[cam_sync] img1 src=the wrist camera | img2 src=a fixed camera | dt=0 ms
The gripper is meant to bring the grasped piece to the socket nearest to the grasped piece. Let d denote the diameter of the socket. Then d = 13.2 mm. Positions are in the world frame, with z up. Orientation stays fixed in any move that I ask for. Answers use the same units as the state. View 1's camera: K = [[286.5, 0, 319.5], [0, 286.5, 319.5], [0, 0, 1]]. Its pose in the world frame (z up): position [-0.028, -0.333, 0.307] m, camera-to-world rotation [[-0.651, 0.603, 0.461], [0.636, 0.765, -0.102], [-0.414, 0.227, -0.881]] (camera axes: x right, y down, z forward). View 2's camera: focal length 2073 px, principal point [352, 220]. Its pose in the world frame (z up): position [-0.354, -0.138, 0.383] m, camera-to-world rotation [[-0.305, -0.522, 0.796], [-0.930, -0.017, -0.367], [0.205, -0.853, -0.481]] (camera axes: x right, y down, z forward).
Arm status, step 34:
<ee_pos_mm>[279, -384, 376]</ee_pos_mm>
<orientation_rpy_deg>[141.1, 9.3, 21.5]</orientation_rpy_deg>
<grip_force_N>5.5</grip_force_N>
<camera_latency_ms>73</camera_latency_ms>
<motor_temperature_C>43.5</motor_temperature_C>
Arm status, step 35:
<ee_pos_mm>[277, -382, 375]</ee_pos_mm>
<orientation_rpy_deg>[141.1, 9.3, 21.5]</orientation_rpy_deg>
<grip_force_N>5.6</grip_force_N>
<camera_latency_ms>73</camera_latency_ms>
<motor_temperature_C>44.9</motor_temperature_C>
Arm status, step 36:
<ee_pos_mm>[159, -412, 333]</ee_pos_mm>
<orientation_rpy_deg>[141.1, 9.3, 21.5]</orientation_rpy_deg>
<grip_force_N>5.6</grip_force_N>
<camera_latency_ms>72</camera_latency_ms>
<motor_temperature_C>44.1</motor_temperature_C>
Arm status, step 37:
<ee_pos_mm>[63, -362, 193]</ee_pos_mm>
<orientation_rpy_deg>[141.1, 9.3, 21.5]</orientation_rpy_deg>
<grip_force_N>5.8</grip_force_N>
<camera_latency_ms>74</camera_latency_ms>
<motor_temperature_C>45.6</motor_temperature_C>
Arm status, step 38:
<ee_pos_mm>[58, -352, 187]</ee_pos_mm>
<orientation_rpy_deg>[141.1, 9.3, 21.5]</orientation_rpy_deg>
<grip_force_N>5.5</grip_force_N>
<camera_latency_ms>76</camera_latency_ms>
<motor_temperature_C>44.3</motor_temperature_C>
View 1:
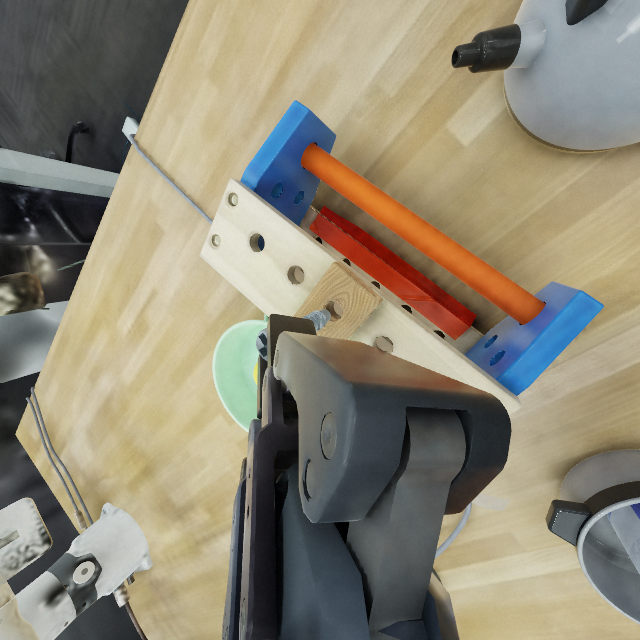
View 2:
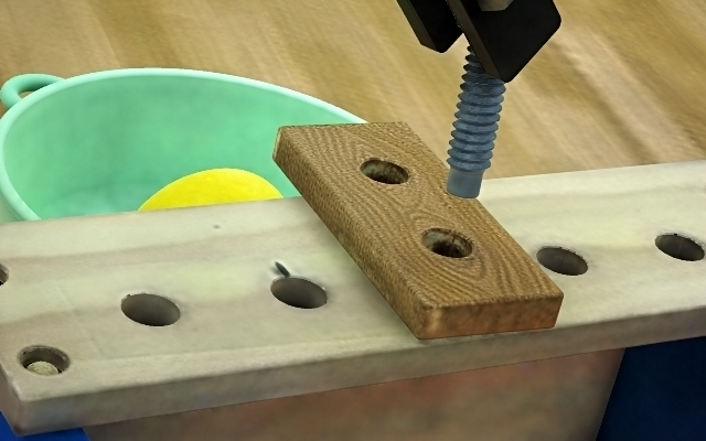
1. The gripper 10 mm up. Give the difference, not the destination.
[0, 0, 10]
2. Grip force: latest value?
5.5 N
